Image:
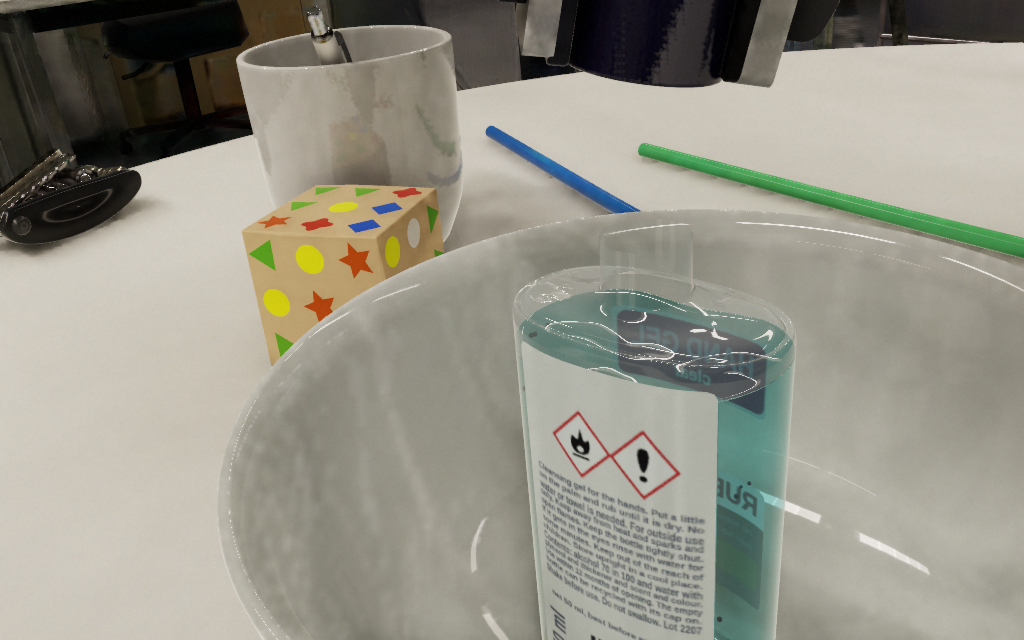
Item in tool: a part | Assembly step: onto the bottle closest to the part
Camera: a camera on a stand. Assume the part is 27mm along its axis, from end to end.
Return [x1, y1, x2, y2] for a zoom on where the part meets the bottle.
[460, 0, 980, 520]
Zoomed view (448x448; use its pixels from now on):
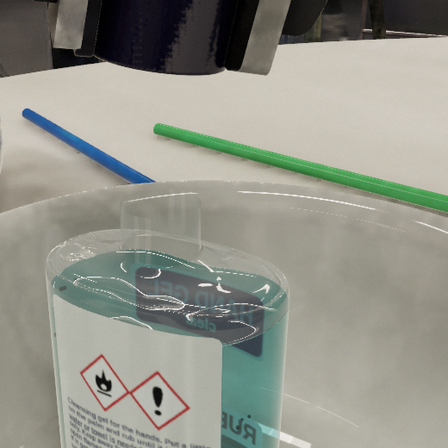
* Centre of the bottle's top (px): (159, 248)
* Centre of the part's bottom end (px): (156, 58)
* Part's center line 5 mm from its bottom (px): (161, 28)
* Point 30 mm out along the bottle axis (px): (156, 93)
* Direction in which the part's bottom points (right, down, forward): [-0.10, 0.88, 0.46]
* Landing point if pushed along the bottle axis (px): (160, 247)
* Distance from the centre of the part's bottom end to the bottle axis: 0 mm
